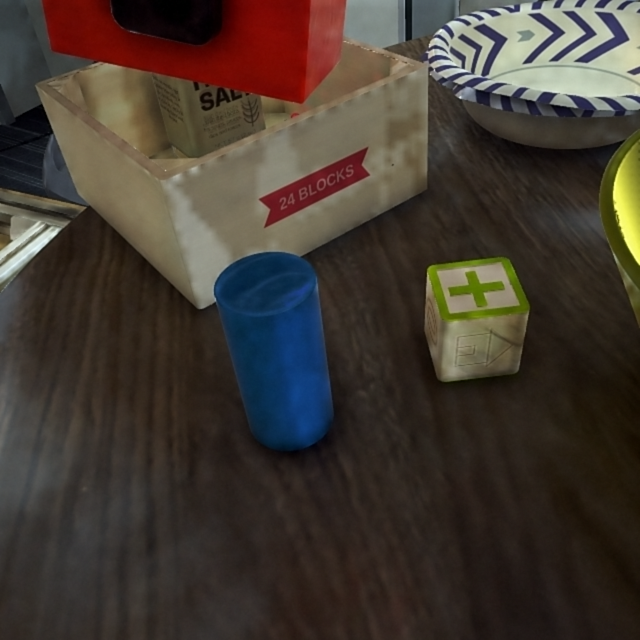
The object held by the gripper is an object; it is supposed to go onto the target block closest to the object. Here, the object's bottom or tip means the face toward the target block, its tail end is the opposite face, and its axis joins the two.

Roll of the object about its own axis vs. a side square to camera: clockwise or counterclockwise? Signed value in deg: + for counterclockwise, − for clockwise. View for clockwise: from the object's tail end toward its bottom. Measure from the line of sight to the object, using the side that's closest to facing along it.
-26
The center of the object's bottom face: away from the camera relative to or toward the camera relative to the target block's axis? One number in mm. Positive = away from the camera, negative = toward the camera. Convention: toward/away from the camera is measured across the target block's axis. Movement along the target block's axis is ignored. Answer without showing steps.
9.5
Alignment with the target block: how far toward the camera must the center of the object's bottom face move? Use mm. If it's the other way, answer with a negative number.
9.5
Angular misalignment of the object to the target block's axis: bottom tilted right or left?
left
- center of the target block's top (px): (264, 281)
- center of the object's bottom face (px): (200, 57)
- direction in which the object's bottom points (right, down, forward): [-0.09, 0.75, 0.65]
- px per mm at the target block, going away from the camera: 2.2
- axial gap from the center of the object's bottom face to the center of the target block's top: 61.1 mm
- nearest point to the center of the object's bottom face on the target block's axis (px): (224, 68)
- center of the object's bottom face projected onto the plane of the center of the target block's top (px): (244, 265)
